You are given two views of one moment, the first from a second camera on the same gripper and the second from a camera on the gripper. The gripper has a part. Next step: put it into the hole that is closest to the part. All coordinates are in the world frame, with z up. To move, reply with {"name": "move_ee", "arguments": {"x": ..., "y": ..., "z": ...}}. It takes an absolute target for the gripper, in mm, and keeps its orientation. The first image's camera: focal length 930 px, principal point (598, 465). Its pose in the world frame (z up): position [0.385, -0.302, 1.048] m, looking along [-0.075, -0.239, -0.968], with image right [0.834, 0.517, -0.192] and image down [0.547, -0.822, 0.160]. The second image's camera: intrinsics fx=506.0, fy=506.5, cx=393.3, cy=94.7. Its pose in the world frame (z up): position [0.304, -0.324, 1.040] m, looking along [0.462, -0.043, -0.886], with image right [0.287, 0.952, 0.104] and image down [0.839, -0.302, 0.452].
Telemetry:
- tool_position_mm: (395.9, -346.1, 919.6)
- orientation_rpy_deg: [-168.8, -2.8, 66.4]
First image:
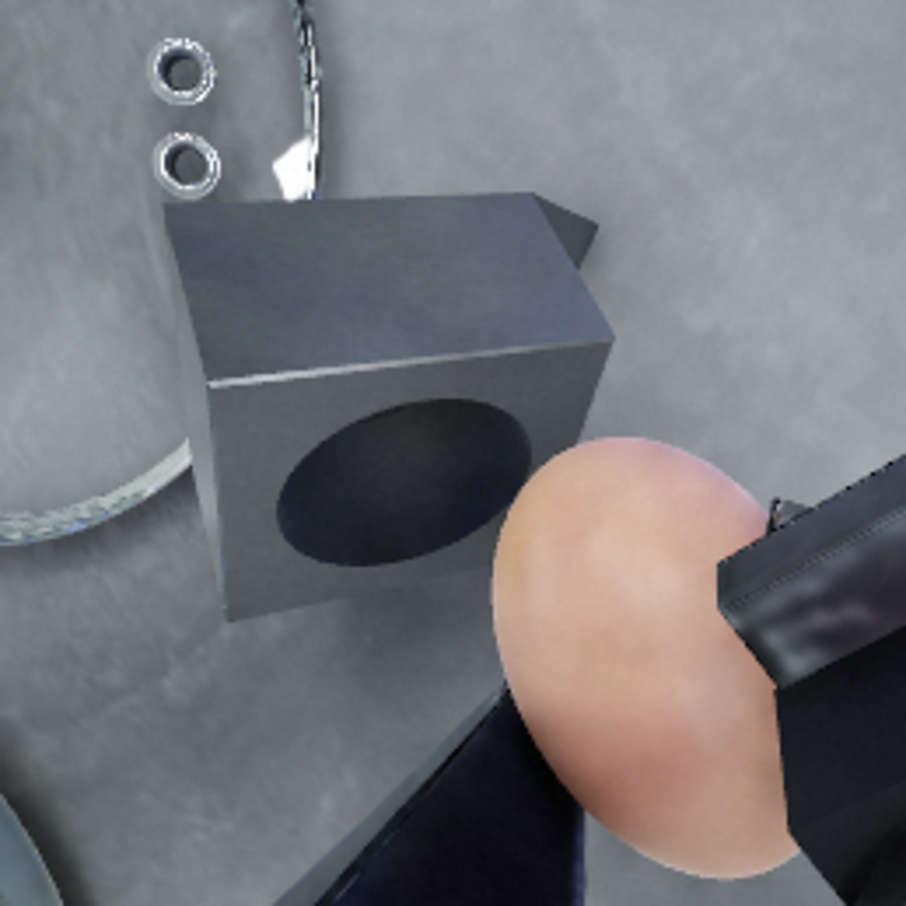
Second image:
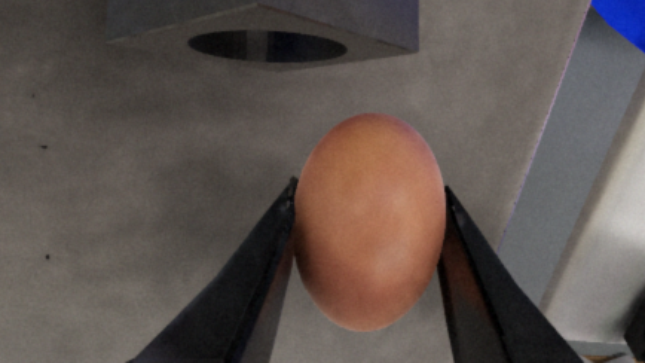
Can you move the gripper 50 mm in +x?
{"name": "move_ee", "arguments": {"x": 445.9, "y": -346.1, "z": 919.6}}
